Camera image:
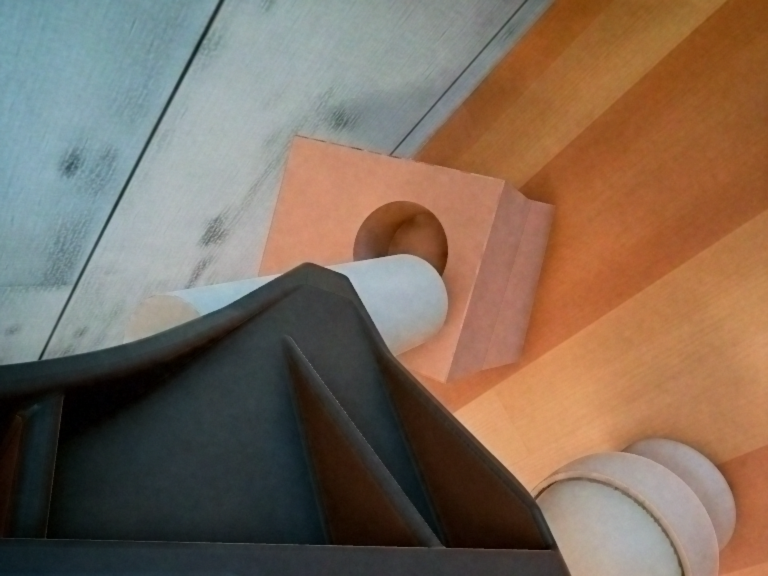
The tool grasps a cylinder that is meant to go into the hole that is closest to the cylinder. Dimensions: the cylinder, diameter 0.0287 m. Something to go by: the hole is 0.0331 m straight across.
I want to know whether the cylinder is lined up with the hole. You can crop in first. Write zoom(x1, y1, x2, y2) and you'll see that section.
zoom(260, 110, 570, 420)
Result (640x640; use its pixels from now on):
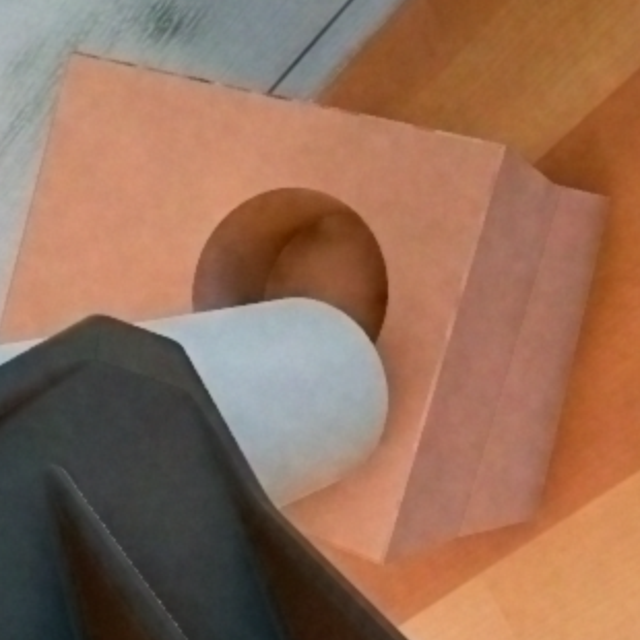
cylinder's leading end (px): (302, 392)
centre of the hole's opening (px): (286, 293)
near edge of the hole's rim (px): (387, 303)
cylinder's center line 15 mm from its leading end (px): (251, 407)
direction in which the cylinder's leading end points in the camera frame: [0.51, -0.13, 0.85]
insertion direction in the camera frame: [0.42, 0.03, 0.91]
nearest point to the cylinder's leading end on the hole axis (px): (279, 292)
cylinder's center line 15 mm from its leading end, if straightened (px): (260, 391)
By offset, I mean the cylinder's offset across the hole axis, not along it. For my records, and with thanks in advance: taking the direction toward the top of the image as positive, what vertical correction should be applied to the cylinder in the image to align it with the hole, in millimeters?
+14.7 mm
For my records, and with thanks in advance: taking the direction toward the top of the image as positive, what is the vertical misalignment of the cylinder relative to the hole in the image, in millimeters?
-14.7 mm
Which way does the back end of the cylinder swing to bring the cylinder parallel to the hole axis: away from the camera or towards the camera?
towards
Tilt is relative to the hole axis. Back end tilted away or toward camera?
away
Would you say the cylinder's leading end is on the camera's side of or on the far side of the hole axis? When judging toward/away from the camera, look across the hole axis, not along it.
camera's side
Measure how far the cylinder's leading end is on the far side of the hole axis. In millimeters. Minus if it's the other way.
-5.6
